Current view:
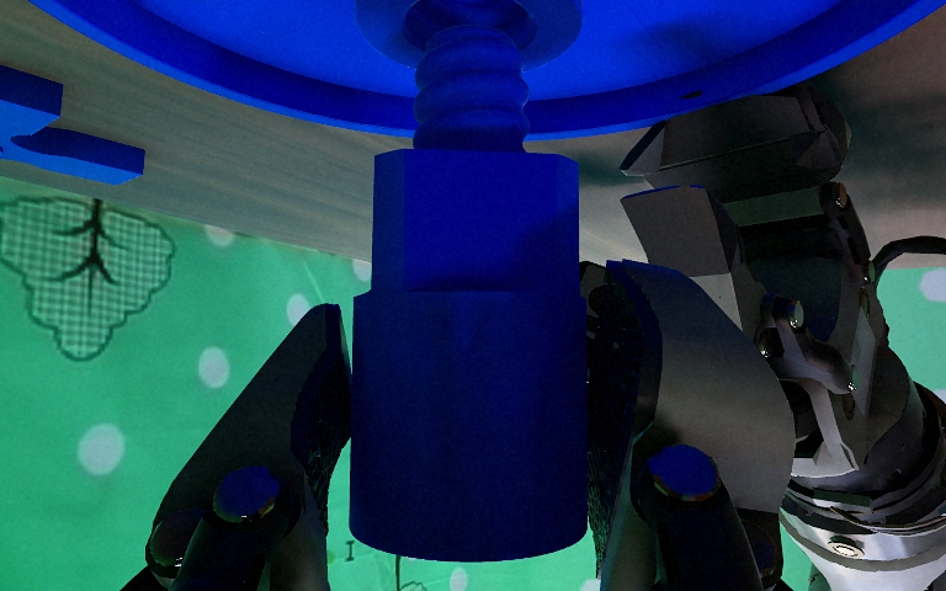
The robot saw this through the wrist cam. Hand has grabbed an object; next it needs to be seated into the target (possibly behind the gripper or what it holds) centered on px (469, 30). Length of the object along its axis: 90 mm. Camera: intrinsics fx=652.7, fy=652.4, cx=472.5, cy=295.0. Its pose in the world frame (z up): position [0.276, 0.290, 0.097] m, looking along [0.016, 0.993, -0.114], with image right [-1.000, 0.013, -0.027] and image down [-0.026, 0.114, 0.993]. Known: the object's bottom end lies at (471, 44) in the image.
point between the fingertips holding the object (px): (470, 314)
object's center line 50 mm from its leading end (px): (469, 303)
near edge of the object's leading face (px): (472, 22)
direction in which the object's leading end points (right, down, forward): [0.01, -1.00, 0.07]
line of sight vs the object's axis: 65°
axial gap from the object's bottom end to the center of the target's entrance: 3 mm
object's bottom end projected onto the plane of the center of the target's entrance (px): (471, 28)
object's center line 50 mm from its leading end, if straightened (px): (464, 302)
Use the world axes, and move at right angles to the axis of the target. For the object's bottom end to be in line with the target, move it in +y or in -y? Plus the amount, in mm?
+y, 1 mm
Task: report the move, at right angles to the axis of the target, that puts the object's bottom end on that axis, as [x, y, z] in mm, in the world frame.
[0.4, 0.5, 0.0]
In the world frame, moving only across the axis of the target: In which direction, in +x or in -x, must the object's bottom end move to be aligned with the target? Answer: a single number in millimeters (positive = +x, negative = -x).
0
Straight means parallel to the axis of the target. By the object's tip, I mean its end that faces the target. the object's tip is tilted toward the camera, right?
yes
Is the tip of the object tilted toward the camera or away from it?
toward
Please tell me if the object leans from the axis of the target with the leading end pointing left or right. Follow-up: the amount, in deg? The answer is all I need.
left, 1°
